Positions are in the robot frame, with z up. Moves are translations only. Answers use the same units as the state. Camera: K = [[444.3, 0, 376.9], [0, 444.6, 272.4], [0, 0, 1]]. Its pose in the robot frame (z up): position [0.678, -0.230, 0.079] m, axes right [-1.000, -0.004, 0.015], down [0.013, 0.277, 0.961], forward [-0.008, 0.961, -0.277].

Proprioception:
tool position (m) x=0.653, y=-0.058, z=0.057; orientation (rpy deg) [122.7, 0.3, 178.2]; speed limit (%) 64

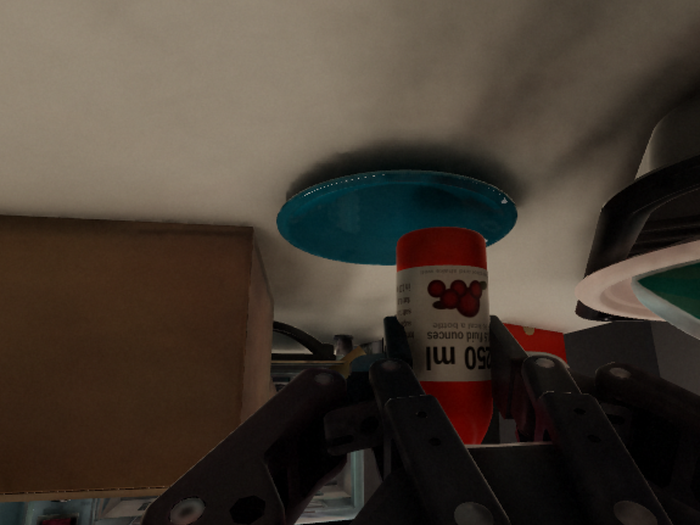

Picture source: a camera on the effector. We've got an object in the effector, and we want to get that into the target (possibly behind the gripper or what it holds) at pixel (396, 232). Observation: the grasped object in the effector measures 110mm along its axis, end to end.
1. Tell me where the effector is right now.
x=0.653, y=-0.058, z=0.057

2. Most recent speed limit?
64%
